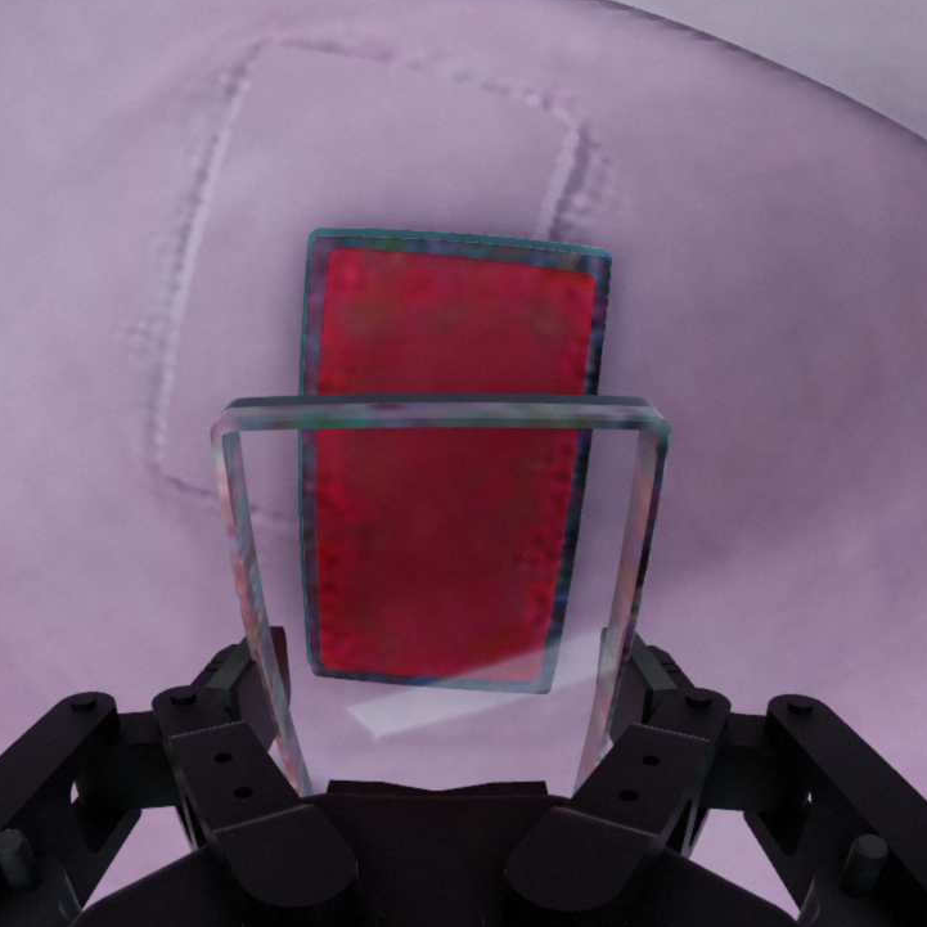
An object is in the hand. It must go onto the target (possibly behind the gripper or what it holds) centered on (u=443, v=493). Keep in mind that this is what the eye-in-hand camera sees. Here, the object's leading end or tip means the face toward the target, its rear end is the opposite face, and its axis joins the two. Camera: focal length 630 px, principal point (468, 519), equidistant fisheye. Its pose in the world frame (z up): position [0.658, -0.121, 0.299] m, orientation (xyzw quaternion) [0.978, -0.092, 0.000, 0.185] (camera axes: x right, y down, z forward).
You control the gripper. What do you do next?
Swing the object's rear end 9 degrees nearer to the camera, pivoting on its leading end. Roll it 4 degrees clockwise, as seen from its rear end. Move the object 0.5 mm to the right and 30.8 mm nearer to the camera. Then push it straight on.
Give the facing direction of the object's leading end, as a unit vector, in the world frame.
[0.03, 0.16, -0.99]
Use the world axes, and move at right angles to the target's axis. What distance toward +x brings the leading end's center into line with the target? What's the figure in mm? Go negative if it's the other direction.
6.9
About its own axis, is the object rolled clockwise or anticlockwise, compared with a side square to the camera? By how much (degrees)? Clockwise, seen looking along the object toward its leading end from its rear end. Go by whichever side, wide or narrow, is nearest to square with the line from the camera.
1 degree anticlockwise
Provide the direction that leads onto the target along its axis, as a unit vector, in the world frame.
[0.00, 0.00, -1.00]
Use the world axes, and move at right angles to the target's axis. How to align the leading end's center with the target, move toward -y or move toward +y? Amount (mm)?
30.1 mm +y
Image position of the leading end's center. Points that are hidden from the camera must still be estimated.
(439, 673)
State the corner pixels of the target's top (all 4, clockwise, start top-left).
(306, 234), (614, 257), (552, 696), (308, 684)
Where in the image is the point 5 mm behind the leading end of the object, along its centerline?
(439, 689)
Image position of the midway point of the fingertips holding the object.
(442, 662)
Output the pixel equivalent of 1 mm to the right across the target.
4.0
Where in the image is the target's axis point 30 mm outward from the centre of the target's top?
(442, 540)
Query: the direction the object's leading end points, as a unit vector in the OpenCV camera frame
[-0.03, -0.51, 0.86]
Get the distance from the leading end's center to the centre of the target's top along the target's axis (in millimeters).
33.3
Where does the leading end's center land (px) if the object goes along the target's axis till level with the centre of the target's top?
(440, 601)
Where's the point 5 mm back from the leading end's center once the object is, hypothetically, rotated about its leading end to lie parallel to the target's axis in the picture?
(439, 686)
